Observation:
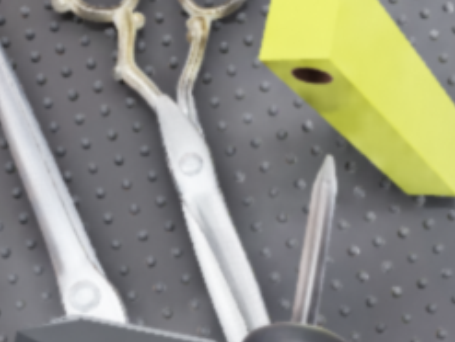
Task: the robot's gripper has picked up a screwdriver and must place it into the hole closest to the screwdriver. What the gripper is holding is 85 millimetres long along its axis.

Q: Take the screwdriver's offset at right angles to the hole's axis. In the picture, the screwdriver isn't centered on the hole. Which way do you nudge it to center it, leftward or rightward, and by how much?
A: Leftward, 6.6 mm
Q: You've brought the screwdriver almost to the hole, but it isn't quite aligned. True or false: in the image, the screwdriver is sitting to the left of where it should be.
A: False
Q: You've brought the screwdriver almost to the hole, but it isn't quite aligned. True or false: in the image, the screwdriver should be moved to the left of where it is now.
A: True
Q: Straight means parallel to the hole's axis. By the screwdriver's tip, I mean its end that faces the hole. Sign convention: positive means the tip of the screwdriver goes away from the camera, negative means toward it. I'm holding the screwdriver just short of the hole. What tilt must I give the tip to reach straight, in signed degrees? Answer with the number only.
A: -8
